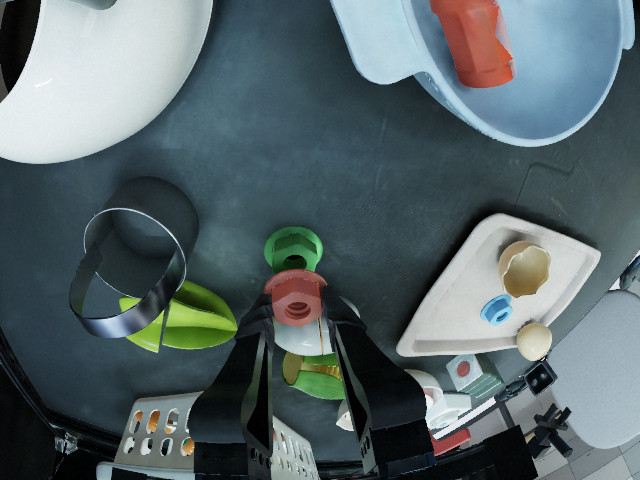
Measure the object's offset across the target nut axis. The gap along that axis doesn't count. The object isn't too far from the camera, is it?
Yes, it is.
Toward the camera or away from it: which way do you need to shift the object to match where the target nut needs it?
Toward
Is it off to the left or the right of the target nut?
left
